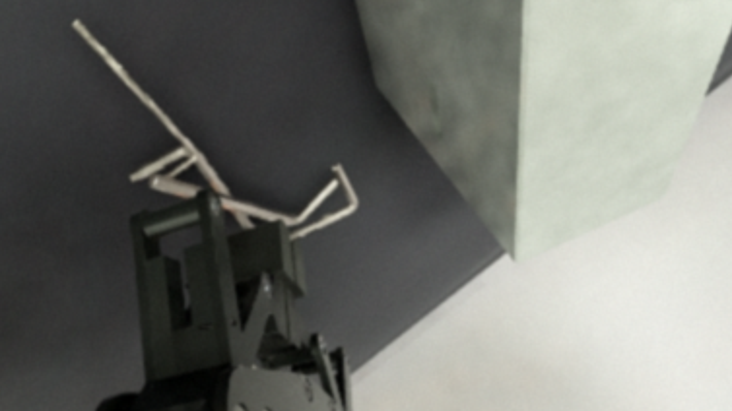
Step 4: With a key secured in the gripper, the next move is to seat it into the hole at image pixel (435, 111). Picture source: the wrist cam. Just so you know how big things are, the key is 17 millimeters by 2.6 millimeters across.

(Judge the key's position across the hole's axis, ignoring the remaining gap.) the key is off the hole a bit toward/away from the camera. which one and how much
away, 12.2 mm
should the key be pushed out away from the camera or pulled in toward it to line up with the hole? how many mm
pulled in toward the camera, 12.2 mm
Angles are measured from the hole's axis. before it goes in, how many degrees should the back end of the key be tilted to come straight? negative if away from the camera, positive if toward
+5°
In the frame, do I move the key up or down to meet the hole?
up
